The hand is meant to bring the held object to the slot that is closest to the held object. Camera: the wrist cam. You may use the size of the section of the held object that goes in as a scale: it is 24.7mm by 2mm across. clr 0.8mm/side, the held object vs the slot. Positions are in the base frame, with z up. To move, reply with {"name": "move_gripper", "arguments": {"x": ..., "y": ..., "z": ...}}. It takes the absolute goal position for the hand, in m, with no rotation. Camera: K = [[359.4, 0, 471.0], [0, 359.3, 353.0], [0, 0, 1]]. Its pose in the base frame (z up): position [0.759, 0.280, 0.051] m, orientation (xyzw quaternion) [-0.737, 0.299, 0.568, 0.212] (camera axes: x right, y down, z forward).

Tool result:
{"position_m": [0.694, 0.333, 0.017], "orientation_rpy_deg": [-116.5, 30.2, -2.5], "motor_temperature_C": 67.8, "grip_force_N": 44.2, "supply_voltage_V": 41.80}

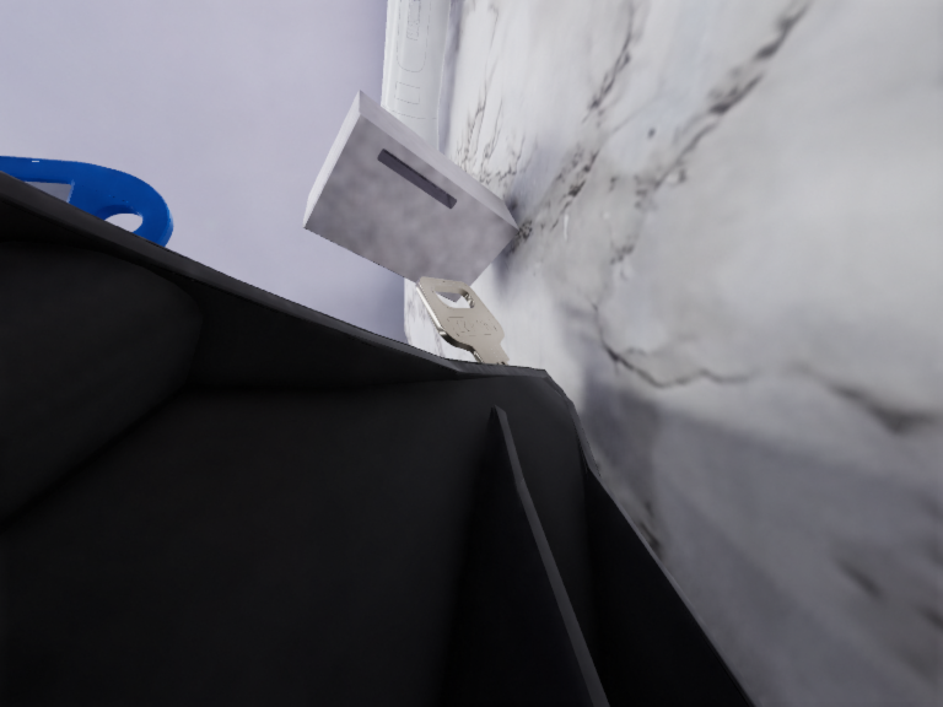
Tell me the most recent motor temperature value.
67.8 C
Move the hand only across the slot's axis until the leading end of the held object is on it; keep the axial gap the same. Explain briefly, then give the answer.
Now at [0.694, 0.333, 0.017]
Move by [0.012, 0.000, 0.003]
x: 0.694 + 0.012 = 0.706
y: 0.333 + 0.000 = 0.333
z: 0.017 + 0.003 = 0.020
=> {"name": "move_gripper", "arguments": {"x": 0.706, "y": 0.333, "z": 0.020}}
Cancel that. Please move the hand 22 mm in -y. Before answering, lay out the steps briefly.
Now at [0.694, 0.333, 0.017]
Move by [0.000, -0.022, 0.000]
x: 0.694 + 0.000 = 0.694
y: 0.333 - 0.022 = 0.311
z: 0.017 + 0.000 = 0.017
=> {"name": "move_gripper", "arguments": {"x": 0.694, "y": 0.311, "z": 0.017}}
